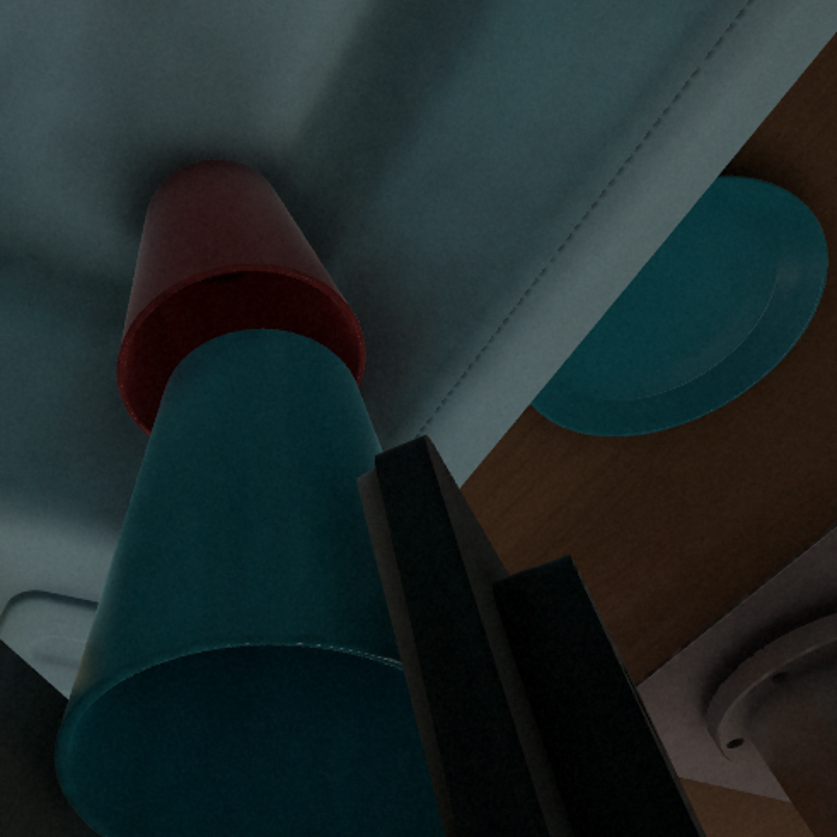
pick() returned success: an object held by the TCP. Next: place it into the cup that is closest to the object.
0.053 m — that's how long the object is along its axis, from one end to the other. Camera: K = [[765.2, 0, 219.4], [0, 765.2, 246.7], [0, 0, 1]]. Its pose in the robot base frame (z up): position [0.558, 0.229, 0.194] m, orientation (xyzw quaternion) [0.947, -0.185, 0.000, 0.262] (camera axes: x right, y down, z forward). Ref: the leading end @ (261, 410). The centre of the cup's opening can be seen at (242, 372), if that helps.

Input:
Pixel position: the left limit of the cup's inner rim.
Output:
(127, 395)

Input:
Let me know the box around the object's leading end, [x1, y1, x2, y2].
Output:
[161, 327, 361, 483]

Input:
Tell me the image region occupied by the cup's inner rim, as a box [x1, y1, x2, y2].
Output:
[125, 273, 358, 457]

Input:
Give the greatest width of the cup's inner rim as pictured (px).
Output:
234 px

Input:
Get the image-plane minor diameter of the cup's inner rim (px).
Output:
183 px

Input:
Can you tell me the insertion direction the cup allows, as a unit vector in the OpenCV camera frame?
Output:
[-0.10, -0.50, 0.86]

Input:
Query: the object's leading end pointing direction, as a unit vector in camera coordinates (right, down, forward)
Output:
[0.03, -0.47, 0.88]

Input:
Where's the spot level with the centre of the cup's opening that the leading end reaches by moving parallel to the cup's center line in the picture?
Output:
(253, 372)

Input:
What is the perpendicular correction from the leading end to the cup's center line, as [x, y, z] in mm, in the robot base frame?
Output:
[-1.5, 0.8, 0.0]

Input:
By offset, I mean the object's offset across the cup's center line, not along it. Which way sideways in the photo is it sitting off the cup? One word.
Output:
right

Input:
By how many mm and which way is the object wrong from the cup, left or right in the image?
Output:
1.7 mm right

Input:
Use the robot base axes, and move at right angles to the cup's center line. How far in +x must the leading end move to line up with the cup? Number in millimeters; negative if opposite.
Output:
-1.5

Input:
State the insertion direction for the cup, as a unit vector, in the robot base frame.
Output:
[0.00, 0.00, -1.00]

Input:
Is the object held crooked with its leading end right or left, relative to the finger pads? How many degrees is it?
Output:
right, 1 degree

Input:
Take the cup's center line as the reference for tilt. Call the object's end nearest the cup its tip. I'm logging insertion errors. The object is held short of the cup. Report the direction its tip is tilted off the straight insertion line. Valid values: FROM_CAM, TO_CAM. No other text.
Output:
FROM_CAM

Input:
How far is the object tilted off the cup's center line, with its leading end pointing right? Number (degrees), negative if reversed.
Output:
7

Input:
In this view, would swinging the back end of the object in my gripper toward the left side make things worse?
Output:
Yes

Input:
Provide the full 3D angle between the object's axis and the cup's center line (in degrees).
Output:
7 degrees
